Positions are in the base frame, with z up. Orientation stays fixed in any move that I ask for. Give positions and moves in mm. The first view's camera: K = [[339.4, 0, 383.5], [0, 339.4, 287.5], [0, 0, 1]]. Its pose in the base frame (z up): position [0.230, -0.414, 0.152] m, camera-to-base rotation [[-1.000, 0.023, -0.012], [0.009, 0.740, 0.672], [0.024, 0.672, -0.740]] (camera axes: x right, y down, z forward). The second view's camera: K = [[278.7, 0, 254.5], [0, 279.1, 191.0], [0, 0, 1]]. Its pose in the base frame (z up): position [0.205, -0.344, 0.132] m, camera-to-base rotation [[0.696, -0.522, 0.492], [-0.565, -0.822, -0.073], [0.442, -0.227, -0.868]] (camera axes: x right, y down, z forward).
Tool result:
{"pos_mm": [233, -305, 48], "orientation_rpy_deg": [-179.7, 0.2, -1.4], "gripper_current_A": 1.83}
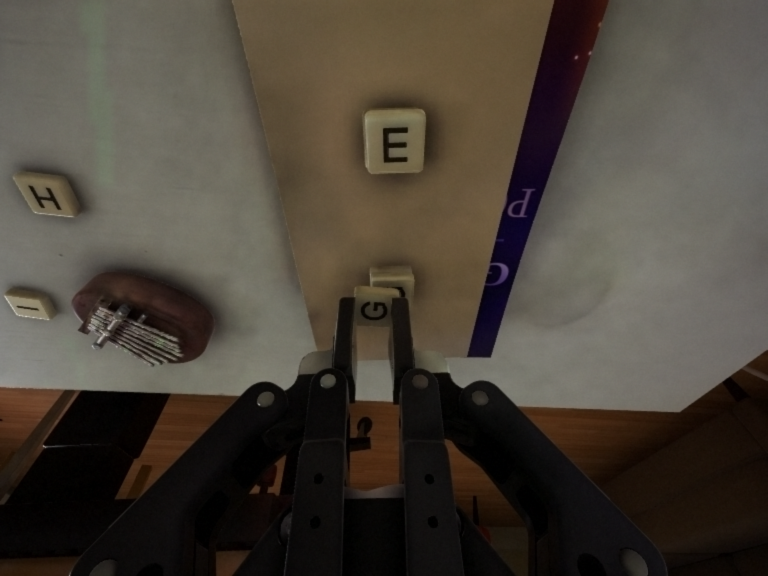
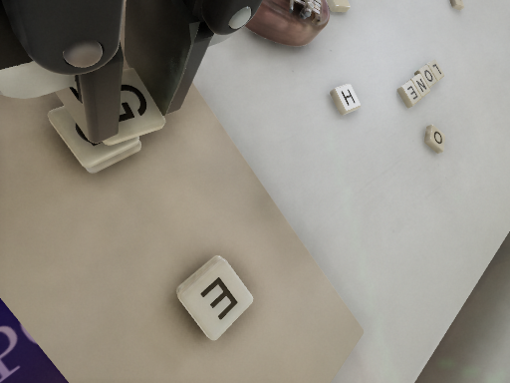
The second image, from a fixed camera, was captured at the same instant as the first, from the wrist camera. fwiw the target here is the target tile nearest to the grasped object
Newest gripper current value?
1.83 A

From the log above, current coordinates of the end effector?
[233, -305, 48]

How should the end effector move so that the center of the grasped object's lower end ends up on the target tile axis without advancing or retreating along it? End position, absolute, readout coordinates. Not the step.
[225, -304, 48]
